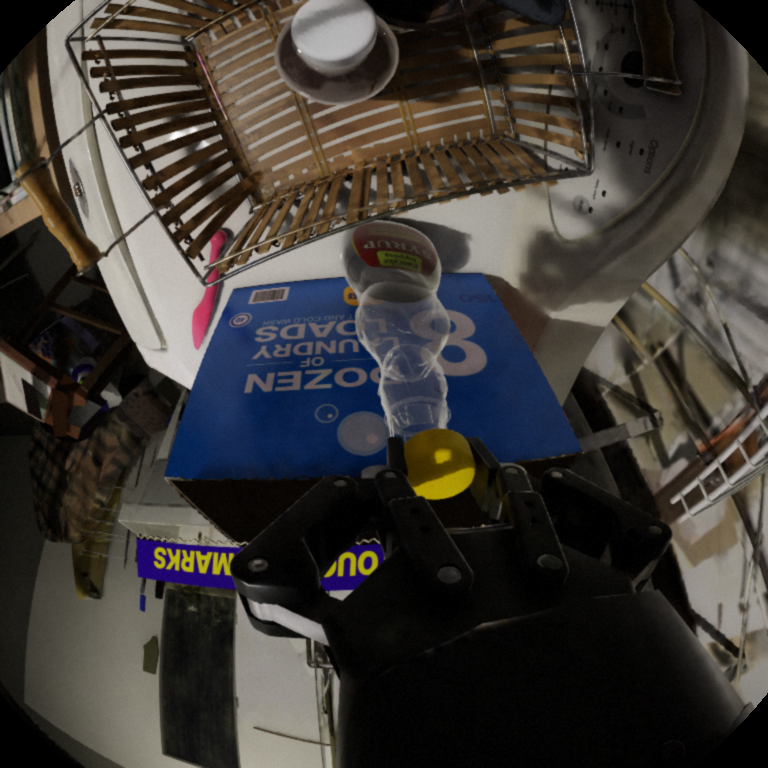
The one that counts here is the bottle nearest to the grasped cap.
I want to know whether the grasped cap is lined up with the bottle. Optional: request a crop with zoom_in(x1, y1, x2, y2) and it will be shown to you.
zoom_in(360, 380, 510, 530)
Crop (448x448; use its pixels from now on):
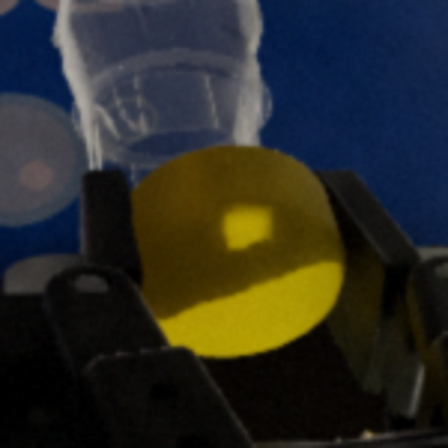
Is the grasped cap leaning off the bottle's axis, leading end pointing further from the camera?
yes
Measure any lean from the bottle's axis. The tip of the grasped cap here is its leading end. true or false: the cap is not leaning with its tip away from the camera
false
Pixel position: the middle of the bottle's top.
[176, 176]
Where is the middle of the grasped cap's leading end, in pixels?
[224, 224]
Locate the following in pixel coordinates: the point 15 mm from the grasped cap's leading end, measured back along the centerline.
[238, 291]
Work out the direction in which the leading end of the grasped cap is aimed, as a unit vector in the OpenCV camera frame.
[-0.03, -0.53, 0.85]
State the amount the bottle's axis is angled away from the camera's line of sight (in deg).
57°
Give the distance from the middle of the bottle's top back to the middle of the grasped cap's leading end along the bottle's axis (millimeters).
11.0 mm
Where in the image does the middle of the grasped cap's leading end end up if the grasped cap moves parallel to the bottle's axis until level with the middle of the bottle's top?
[213, 169]
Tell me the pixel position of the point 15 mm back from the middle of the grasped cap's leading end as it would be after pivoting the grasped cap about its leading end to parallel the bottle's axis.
[239, 305]
